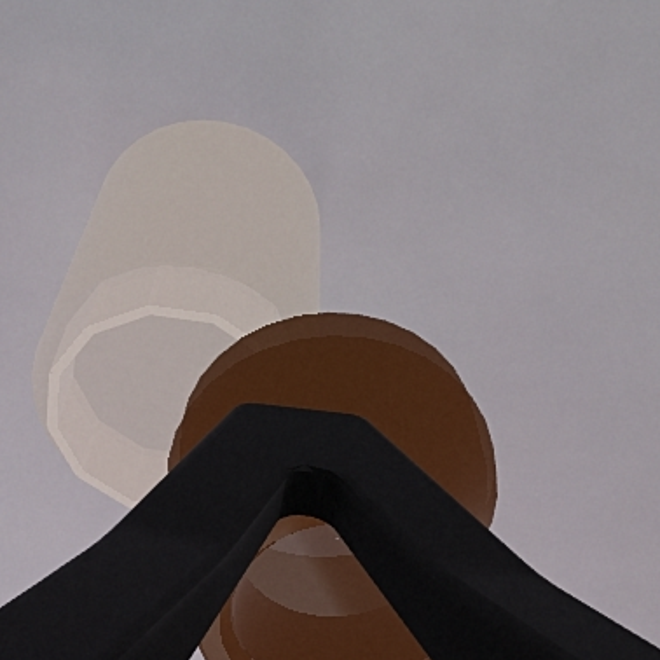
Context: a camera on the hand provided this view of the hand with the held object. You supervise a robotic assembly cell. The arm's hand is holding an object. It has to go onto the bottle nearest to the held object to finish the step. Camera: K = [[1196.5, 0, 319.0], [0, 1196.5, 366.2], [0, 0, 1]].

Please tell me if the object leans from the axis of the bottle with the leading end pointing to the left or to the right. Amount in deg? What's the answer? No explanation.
left, 3 deg
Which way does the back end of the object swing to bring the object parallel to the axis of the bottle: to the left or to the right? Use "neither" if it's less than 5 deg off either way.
neither
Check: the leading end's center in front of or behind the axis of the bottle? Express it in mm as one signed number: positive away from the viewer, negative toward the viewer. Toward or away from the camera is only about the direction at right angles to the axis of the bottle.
-4.5
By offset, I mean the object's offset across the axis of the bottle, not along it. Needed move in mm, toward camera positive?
-4.5 mm
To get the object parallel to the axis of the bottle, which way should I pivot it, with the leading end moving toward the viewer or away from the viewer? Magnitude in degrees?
toward, 1 deg
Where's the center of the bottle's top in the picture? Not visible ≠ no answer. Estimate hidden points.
(171, 416)
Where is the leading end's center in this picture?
(328, 442)
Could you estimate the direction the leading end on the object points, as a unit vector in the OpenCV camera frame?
[-0.05, -0.51, 0.86]
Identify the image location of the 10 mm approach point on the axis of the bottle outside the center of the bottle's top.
(163, 458)
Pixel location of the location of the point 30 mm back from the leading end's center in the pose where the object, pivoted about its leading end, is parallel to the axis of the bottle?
(329, 599)
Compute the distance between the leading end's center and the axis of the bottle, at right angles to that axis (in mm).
21.8 mm
